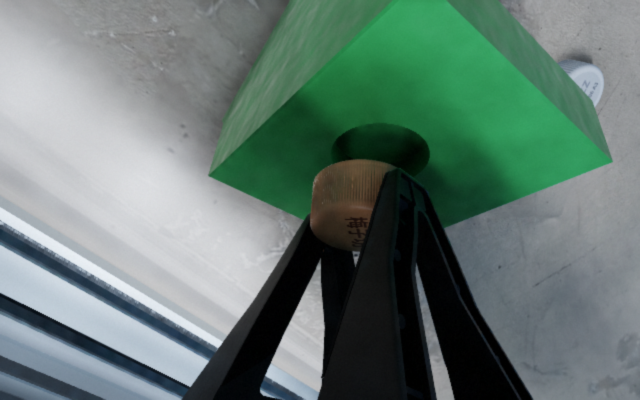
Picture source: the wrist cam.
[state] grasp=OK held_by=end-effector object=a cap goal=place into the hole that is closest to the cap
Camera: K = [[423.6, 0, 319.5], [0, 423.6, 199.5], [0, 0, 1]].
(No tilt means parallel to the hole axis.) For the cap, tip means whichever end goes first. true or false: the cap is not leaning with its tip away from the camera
true
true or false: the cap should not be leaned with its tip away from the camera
false
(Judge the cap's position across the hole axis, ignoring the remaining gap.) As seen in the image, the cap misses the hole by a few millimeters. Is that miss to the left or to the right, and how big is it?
To the left, 5 mm
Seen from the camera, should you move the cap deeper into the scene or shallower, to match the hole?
Deeper
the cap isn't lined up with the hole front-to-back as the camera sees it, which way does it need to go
back, away from the camera
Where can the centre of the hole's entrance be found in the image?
[379, 156]
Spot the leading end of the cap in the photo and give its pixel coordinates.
[362, 188]
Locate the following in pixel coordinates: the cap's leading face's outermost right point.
[412, 189]
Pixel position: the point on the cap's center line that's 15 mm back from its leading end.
[360, 232]
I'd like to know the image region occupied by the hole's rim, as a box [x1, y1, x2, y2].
[330, 123, 429, 184]
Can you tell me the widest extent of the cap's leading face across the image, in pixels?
99 px
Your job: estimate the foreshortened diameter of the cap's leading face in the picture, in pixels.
53 px
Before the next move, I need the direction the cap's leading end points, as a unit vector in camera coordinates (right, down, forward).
[0.08, -0.86, 0.51]
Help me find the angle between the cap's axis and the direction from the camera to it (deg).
57°
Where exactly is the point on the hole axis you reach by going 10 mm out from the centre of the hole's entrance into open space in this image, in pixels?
[378, 181]
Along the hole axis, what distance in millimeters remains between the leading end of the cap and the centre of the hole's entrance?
15 mm
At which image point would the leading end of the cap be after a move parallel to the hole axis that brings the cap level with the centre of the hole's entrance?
[364, 149]
